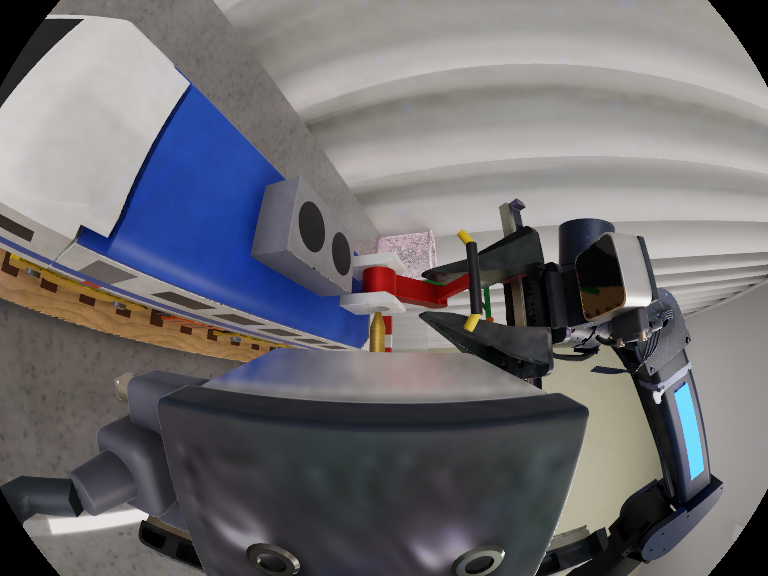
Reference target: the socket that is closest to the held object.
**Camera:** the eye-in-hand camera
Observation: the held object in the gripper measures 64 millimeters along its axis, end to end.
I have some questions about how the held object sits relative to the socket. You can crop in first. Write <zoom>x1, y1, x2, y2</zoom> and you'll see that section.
<zoom>340, 280, 440, 380</zoom>
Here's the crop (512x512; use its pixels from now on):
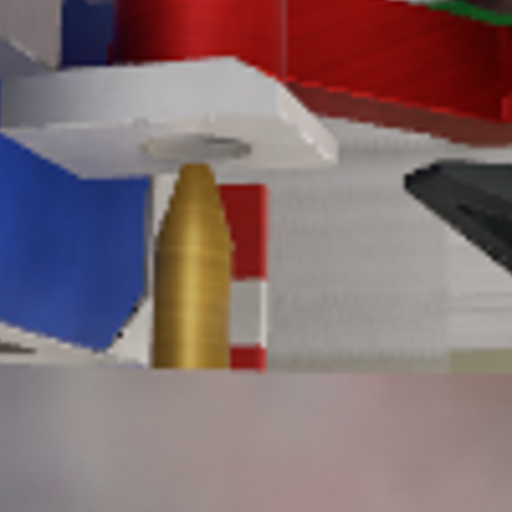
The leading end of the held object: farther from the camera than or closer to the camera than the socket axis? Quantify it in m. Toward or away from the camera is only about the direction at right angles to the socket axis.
Can't tell exactly from this view: somewhere between 0.0020 m farther and 0.0120 m farther. I'd look again from closer, or from another side.
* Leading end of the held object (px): (196, 166)
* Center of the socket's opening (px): (197, 147)
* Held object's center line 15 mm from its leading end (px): (191, 311)
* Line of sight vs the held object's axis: 79 degrees
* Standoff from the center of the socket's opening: 0.0012 m
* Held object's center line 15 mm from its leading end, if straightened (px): (189, 310)
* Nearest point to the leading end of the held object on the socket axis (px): (196, 158)
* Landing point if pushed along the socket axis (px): (196, 155)
